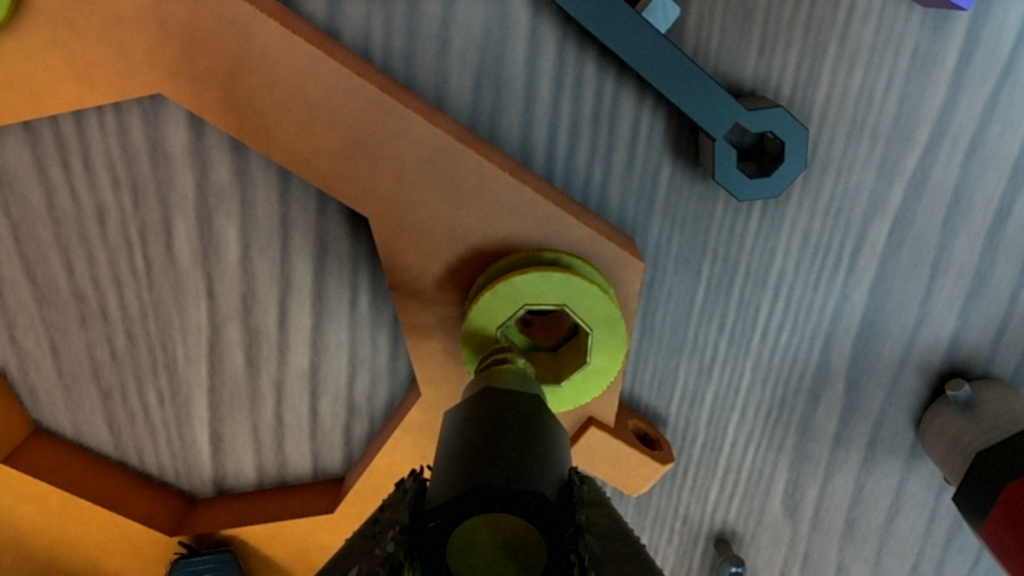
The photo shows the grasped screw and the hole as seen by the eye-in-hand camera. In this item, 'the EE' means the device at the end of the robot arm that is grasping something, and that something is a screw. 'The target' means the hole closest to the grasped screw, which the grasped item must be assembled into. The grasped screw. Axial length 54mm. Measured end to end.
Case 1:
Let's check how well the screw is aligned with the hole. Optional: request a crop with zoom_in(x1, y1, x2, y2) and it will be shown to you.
zoom_in(320, 250, 630, 560)
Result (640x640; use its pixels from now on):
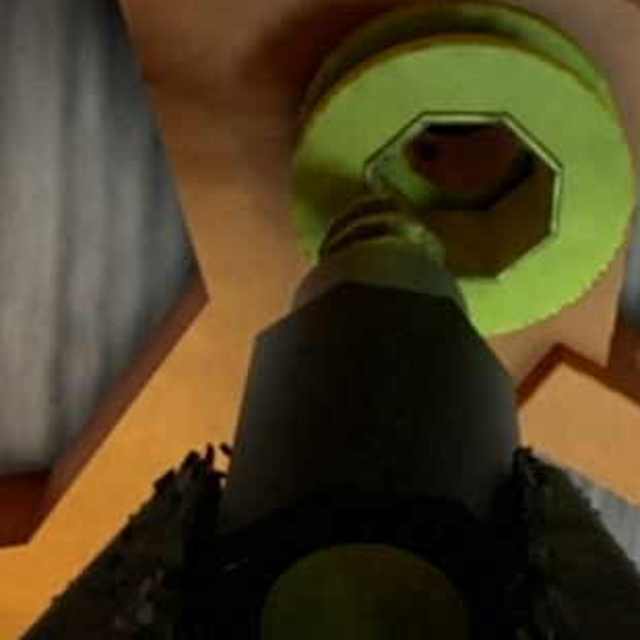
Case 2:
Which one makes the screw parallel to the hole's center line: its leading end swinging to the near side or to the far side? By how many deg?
near side, 6°
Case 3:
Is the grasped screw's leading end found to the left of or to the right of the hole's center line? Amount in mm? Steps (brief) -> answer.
Leading end at (382, 244), hole at (461, 201)
Gap along the axis ≈ 2.2 mm
Pushed straight in, it lands at (383, 231)
Its miss has a component of 79.3 px left
Scale that way ≈ 10.07 px/mm
Offset = 79.3 / 10.07 = 7.9 mm
Answer: left, 7.9 mm
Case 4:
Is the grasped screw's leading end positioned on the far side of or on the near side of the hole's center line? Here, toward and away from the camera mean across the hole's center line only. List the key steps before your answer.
Leading end at (382, 244), hole at (461, 201)
Gap along the axis ≈ 2.2 mm
Pushed straight in, it lands at (383, 231)
Its miss has a component of 28.1 px to the far side
Scale that way ≈ 8.62 px/mm
Offset = 28.1 / 8.62 = 3.3 mm
Answer: far side
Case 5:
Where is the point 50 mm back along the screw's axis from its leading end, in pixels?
(366, 591)
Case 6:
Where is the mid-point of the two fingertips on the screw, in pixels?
(370, 535)
